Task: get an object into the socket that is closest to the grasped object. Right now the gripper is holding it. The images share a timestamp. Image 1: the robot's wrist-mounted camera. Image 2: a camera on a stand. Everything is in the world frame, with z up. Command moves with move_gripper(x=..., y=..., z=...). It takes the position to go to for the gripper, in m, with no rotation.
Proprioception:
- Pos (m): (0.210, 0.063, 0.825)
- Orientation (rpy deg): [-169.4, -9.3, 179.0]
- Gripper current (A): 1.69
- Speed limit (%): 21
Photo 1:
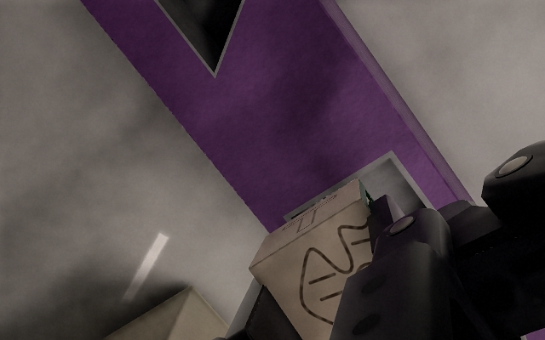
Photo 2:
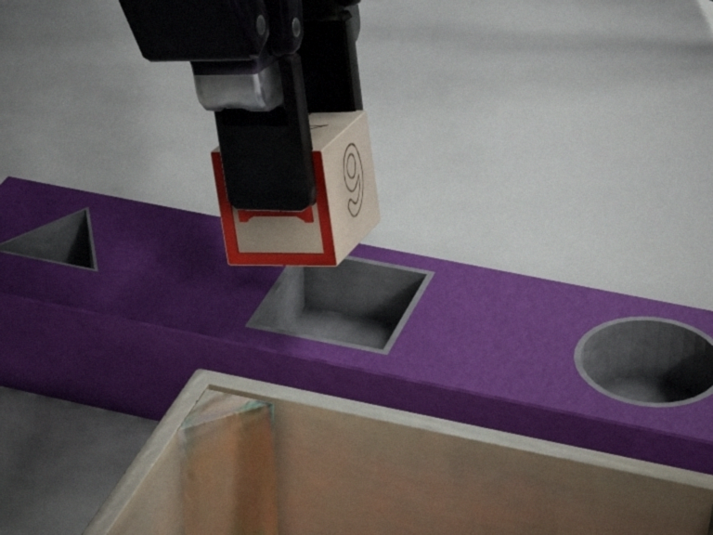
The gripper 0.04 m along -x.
move_gripper(x=0.170, y=0.063, z=0.825)
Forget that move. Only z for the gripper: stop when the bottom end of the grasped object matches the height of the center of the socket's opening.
move_gripper(x=0.210, y=0.063, z=0.807)
